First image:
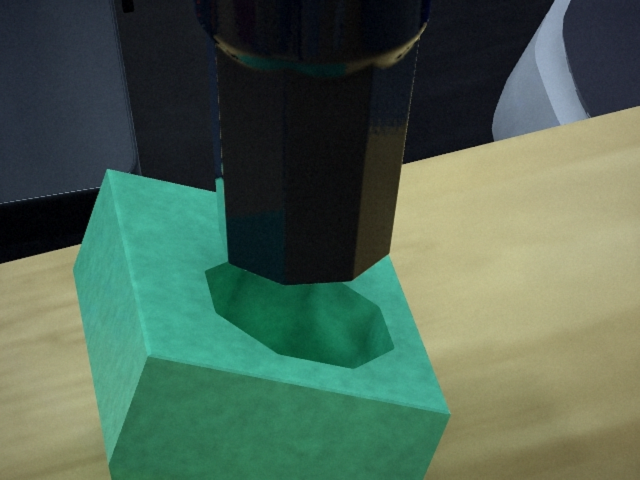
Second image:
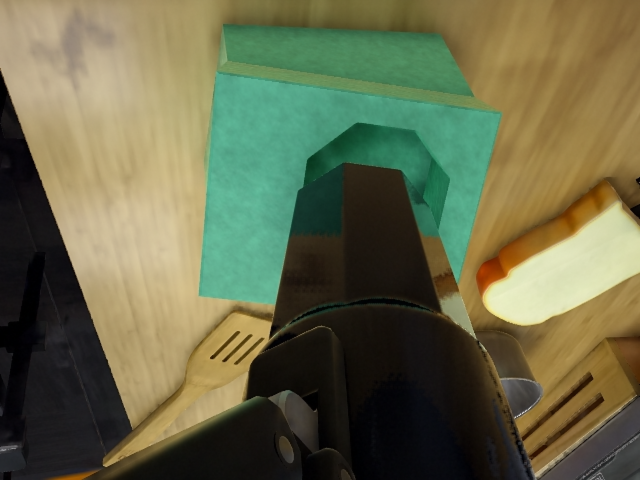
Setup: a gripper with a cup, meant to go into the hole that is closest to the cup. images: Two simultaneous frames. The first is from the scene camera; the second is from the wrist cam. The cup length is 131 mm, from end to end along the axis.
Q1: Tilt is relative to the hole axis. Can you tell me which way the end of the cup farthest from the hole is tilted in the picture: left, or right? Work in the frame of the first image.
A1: Left
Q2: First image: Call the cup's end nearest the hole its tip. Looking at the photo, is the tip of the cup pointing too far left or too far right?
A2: It's pointing too far right.
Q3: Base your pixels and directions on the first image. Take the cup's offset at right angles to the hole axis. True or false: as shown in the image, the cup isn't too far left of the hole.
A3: False
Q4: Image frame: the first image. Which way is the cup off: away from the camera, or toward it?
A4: away
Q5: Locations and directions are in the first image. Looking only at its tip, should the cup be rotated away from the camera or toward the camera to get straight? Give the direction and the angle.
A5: Toward the camera, 6°
